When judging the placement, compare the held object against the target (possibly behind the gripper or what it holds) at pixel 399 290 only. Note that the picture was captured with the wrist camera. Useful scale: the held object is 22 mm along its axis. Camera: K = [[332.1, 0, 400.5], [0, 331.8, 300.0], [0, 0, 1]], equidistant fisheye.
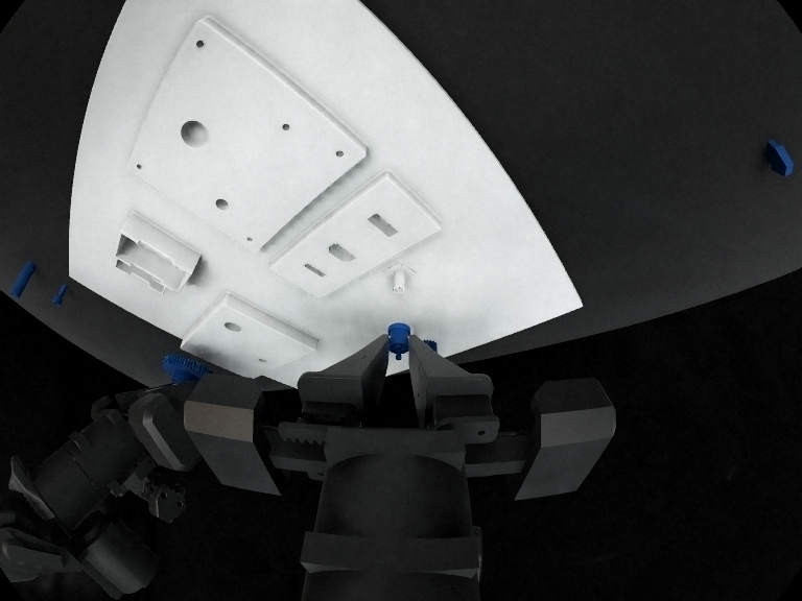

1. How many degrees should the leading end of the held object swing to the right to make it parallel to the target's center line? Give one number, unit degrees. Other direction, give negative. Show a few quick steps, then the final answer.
Leading end at [399, 328]
20 mm back along its center line: [398, 356]
If it were straight, that would be at [398, 357]
The difference has a component of 0.2 px to the left
At about 1.65 px/mm, that's 0.2 / 1.65 = 0.1 mm
Its tail end leans asin(0.1 / 20) = 0° that way
Answer: 0
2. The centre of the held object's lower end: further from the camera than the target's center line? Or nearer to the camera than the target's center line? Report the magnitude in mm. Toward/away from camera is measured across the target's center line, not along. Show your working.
Leading end at [399, 328], target at [399, 290]
Gap along the axis ≈ 30.9 mm
Pushed straight on, it lands at [400, 290]
Its miss has a component of 0.0 px further from the camera
Scale that way ≈ 0.87 px/mm
Offset = 0.0 / 0.87 = 0.0 mm
Answer: 0.0 mm
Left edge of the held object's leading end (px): [387, 328]
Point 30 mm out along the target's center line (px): [398, 327]
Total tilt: 3°
